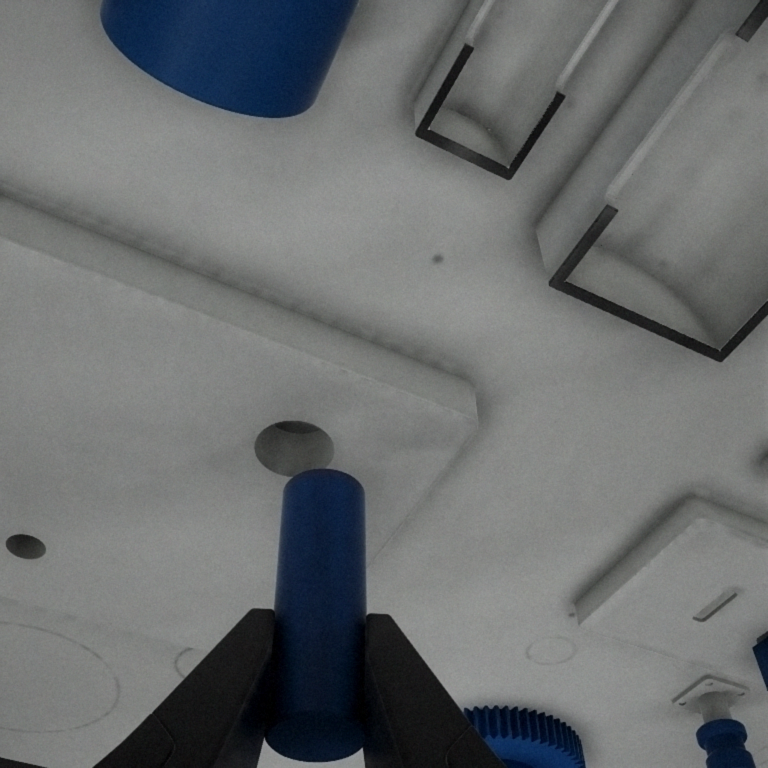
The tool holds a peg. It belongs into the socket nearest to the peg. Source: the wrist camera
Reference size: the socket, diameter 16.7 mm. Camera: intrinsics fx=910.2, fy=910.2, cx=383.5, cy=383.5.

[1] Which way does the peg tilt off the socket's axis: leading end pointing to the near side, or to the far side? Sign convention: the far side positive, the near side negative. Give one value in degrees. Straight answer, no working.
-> -1
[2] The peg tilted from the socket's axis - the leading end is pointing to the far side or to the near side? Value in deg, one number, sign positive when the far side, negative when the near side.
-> -1
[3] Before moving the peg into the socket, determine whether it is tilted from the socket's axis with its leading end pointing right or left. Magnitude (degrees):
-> left, 1°
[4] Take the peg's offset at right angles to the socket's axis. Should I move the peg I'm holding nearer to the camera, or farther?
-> I should move it farther.
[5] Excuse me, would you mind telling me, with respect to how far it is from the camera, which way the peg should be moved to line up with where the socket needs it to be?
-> Farther from the camera
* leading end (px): (324, 494)
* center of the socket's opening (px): (294, 450)
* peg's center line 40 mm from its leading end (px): (315, 681)
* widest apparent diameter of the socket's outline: 80 px
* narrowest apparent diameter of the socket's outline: 55 px
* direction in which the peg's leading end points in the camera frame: [-0.01, -0.67, 0.75]
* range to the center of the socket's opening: 19.5 cm
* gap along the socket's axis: 1.73 cm
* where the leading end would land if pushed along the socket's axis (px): (328, 432)
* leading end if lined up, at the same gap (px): (288, 511)
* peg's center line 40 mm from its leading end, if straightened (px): (312, 679)
